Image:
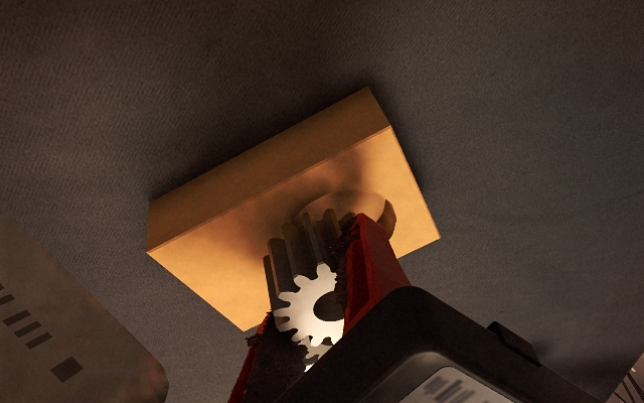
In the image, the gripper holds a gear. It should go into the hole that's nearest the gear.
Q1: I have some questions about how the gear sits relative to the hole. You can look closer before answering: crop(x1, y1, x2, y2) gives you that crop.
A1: crop(150, 63, 490, 403)
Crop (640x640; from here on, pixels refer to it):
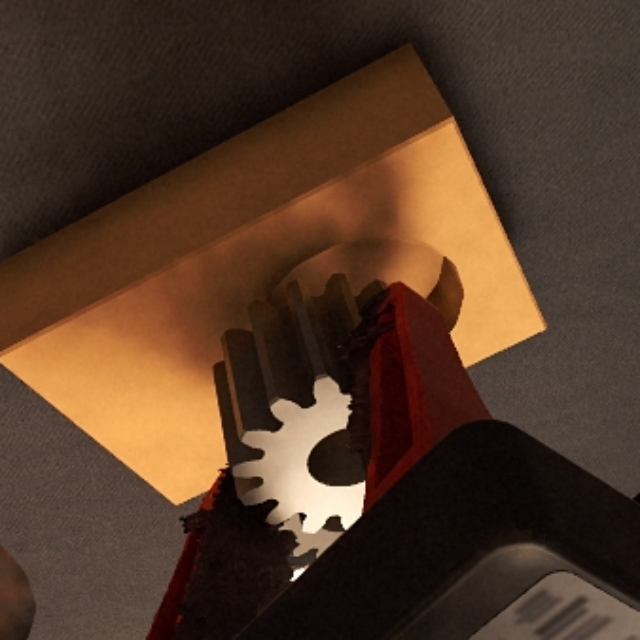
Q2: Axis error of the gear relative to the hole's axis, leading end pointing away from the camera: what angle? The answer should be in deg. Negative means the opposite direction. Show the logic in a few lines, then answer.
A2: If it were straight, the gear would be seen about 50° from end-on
It's seen about 45° from end-on
Its tail end leans 50 - 45 = 5° nearer to the camera, so its leading end points further from the camera
So: 5
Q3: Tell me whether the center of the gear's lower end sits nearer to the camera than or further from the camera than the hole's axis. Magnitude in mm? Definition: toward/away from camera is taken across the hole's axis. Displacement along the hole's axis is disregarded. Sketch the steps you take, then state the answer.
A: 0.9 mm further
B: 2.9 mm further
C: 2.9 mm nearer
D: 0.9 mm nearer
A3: Leading end at [320, 357], hole at [362, 318]
Gap along the axis ≈ 9.1 mm
Pushed straight in, it lands at [310, 325]
Its miss has a component of 9.6 px nearer to the camera
Scale that way ≈ 3.29 px/mm
Offset = 9.6 / 3.29 = 2.9 mm
So: C
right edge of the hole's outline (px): [463, 285]
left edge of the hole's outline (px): [260, 351]
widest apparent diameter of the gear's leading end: 215 px
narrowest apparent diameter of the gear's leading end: 154 px
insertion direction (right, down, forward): [-0.22, -0.66, 0.72]
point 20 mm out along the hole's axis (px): [388, 392]
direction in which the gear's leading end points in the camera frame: [-0.21, -0.59, 0.78]
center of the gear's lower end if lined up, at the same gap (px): [373, 350]
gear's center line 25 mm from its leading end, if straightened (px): [351, 461]
